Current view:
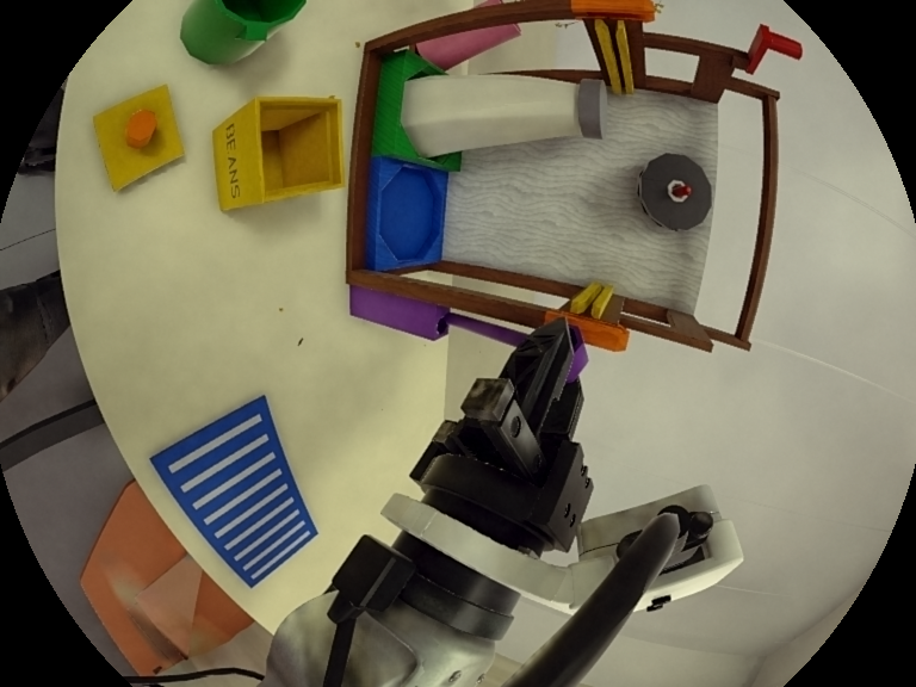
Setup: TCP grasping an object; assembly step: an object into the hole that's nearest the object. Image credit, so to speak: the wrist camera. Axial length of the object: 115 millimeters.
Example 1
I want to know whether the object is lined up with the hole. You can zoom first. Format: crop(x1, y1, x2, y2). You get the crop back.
crop(380, 260, 500, 380)
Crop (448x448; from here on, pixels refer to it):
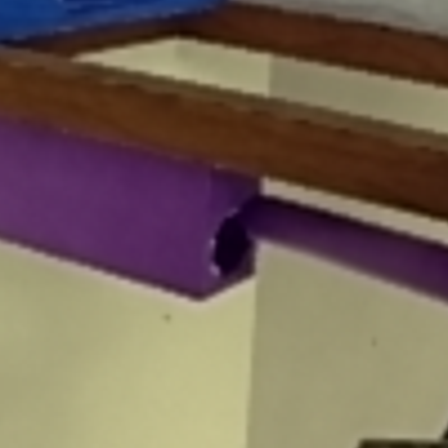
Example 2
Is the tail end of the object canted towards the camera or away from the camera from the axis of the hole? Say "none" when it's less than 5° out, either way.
towards
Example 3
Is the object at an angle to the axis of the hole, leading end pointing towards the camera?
no
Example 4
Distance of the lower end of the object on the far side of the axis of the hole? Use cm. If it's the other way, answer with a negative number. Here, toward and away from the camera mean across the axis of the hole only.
-0.2
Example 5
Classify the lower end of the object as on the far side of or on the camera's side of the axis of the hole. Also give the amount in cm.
camera's side, 0.2 cm
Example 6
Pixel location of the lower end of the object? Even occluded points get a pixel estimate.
x=253, y=213
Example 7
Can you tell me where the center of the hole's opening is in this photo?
x=233, y=243
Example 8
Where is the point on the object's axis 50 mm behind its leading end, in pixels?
x=417, y=263
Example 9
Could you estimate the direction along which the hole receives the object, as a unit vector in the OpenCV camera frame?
[-0.86, -0.26, 0.45]
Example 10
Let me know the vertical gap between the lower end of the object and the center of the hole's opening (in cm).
0.3 cm
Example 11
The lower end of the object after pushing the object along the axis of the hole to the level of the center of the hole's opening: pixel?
x=238, y=209
